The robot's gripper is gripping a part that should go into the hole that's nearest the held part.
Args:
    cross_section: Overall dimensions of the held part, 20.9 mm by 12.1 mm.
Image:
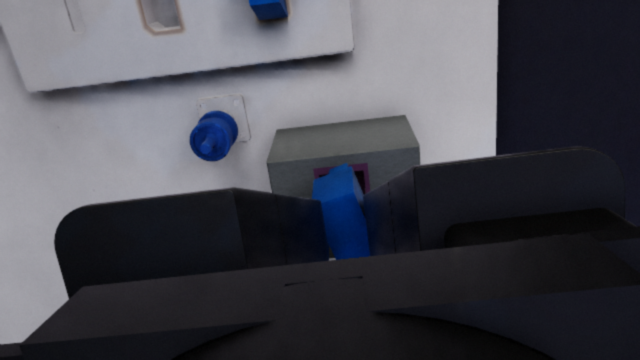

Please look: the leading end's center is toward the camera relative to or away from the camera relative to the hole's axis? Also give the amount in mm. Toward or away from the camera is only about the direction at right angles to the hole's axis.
toward, 6.9 mm
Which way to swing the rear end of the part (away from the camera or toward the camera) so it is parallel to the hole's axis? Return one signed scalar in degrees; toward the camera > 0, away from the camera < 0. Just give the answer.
0.8
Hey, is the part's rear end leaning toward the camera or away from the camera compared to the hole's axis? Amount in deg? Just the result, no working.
away, 0.8°
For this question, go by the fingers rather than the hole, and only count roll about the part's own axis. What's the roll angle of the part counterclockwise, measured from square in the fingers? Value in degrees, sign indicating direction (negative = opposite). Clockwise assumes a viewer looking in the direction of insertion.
14.3
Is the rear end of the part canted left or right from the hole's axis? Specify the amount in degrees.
left, 0.4°
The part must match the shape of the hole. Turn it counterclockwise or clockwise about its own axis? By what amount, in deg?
clockwise, 15.1°
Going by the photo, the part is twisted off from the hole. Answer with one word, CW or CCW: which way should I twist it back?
CW
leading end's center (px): (344, 189)
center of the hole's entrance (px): (345, 205)
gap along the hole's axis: 2.9 mm
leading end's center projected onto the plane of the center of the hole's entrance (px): (344, 185)
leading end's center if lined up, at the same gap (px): (345, 209)
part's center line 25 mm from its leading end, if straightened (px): (347, 228)
